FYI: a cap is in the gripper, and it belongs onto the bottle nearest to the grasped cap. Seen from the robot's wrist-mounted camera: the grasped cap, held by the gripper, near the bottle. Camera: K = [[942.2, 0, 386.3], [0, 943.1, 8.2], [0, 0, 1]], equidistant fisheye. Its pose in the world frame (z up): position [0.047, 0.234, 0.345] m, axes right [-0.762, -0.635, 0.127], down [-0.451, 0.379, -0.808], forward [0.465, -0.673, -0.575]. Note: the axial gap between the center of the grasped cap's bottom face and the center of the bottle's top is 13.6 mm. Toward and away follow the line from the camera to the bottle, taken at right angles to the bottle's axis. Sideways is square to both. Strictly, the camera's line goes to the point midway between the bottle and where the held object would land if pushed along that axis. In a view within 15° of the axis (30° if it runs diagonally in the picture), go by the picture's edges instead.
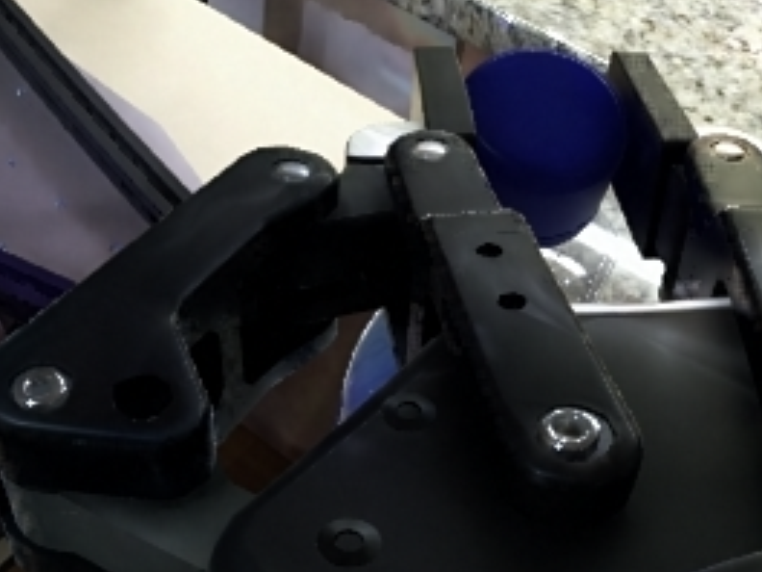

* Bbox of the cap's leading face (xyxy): [443, 115, 602, 250]
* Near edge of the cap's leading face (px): [499, 245]
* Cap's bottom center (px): [523, 180]
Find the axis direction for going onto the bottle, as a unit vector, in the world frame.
[0.00, 0.00, -1.00]
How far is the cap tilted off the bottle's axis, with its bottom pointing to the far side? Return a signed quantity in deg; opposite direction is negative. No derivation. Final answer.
12
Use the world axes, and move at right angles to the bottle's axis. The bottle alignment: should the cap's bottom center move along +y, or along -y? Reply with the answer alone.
-y
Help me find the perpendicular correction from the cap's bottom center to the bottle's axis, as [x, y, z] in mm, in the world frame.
[-8.3, -5.5, 0.0]
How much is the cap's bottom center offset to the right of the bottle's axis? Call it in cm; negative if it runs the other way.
-0.96
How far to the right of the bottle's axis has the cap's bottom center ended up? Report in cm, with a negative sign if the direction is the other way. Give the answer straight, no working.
-0.96
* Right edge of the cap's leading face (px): [600, 205]
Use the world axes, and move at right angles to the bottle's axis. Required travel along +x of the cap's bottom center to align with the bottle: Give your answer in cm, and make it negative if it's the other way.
-0.83
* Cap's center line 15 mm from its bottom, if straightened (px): [542, 120]
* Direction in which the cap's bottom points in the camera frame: [-0.04, 0.69, 0.73]
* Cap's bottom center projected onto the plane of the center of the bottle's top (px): [508, 228]
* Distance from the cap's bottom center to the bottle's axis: 0.99 cm
